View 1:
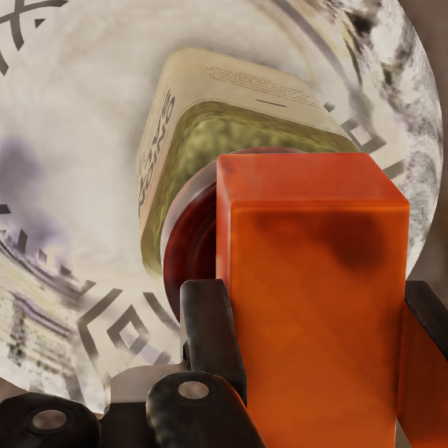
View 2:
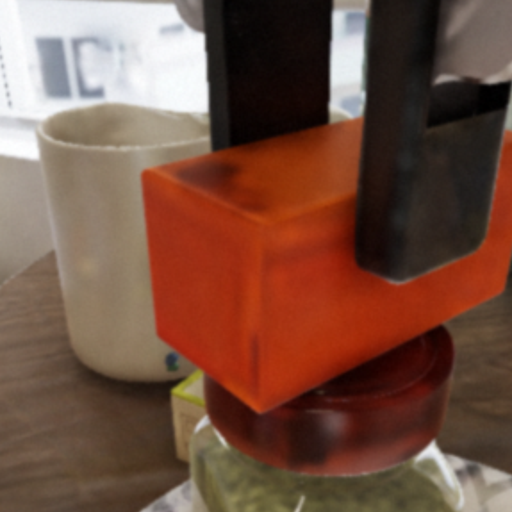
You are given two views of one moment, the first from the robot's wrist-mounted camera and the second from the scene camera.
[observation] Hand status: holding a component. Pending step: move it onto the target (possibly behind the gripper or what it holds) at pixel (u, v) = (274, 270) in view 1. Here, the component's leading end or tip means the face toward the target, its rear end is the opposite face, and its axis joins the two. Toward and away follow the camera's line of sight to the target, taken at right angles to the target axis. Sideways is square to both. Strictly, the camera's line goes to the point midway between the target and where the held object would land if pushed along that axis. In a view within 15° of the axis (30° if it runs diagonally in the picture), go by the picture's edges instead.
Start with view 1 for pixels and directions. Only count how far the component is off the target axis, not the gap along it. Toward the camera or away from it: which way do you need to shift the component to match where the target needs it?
Toward

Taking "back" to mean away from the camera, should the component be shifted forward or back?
forward

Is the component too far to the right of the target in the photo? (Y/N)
Y

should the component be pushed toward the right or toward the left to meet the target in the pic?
toward the left

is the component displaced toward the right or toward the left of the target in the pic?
toward the right
